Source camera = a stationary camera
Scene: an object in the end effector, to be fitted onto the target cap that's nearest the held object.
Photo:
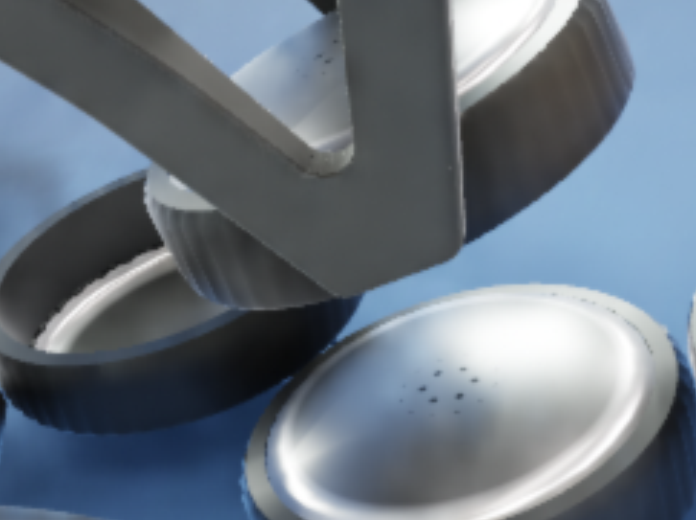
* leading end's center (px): (406, 167)
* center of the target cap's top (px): (447, 384)
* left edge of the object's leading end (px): (188, 274)
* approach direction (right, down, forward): [0.29, 0.81, 0.51]
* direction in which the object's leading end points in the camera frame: [0.44, 0.80, 0.41]
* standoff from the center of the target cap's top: 28 mm
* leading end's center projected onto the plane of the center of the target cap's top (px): (467, 360)
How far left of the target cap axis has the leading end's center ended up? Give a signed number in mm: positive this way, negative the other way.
-3
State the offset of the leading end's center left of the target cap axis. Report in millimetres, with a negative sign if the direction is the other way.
-3
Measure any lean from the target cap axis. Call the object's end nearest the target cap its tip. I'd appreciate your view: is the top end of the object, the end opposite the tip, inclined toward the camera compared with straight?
No
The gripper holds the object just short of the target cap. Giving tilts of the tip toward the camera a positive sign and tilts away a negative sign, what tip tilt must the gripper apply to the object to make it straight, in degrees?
-5°
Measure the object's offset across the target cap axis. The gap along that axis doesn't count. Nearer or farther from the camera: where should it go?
nearer
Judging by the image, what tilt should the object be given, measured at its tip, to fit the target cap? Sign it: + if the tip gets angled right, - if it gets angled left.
-9°
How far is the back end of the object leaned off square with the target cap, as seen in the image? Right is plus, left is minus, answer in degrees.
-9°
